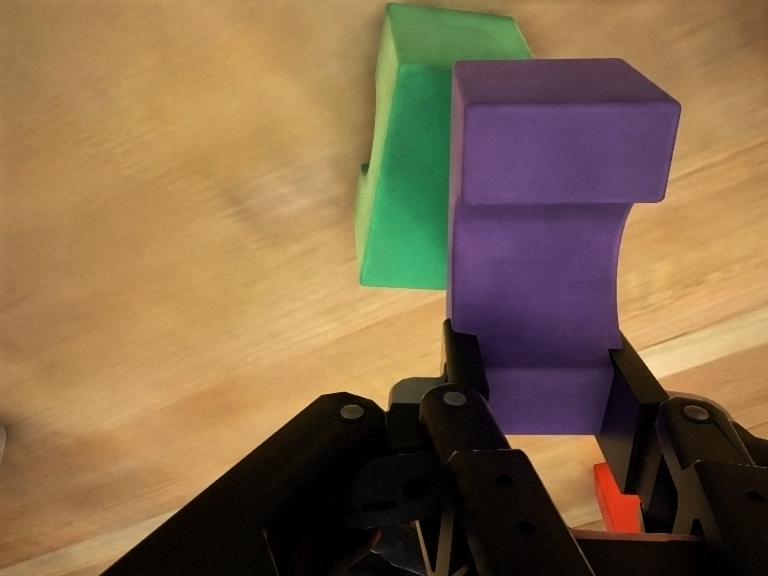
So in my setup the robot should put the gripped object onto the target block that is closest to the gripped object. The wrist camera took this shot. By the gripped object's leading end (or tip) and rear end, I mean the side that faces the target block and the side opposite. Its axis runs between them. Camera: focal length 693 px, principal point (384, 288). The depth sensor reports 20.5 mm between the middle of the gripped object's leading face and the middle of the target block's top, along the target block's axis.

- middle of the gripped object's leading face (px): (524, 214)
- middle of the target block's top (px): (441, 197)
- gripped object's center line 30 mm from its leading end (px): (545, 272)
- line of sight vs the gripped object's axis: 25°
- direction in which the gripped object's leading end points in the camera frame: [0.03, -0.49, 0.87]
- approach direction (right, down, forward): [-0.08, -0.71, 0.70]
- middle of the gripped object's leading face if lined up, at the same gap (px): (453, 246)
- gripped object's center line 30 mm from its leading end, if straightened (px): (554, 303)

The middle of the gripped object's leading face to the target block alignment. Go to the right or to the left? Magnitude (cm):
left, 1.92 cm

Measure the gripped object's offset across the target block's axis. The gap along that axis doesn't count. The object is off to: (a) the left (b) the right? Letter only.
b

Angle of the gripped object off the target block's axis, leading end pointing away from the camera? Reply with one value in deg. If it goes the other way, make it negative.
17

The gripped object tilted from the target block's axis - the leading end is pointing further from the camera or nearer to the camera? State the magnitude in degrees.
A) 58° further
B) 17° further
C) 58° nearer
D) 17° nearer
B

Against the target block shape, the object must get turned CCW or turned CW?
CW

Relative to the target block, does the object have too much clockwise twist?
No.

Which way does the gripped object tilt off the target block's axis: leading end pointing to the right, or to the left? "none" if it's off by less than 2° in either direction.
none

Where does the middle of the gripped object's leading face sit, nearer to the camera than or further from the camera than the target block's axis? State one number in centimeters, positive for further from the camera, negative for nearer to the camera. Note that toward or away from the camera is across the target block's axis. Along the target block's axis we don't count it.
-0.37
